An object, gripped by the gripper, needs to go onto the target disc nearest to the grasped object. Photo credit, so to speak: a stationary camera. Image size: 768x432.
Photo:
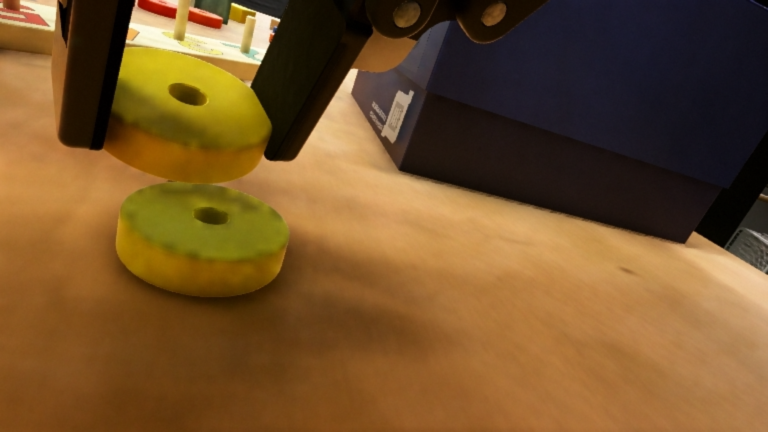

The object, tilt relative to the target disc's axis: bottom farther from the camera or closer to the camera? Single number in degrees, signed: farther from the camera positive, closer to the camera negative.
15
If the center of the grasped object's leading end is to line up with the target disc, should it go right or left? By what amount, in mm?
right, 9.6 mm
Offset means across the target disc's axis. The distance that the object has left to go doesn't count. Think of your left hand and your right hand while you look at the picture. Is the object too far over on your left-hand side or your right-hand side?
It's too far over on the left-hand side.
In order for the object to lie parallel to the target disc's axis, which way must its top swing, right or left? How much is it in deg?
left, 5°
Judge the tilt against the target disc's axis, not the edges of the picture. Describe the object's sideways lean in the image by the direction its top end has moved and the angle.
Right, 5°
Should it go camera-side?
Yes.
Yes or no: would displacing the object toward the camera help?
Yes
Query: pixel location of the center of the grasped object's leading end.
(179, 130)
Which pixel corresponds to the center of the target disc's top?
(211, 215)
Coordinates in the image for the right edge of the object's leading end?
(261, 154)
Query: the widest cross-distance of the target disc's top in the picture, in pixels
171 px
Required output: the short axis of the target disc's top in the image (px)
75 px
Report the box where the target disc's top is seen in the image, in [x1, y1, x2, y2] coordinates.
[120, 179, 289, 260]
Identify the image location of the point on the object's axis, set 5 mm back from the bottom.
(184, 111)
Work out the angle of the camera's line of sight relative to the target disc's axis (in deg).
62°
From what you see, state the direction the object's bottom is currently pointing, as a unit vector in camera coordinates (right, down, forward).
[-0.45, 0.71, 0.54]
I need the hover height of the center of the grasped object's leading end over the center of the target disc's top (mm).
15.2 mm
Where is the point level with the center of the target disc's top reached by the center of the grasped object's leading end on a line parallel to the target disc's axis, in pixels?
(169, 191)
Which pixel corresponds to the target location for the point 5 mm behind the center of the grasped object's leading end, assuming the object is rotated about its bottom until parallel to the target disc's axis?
(182, 108)
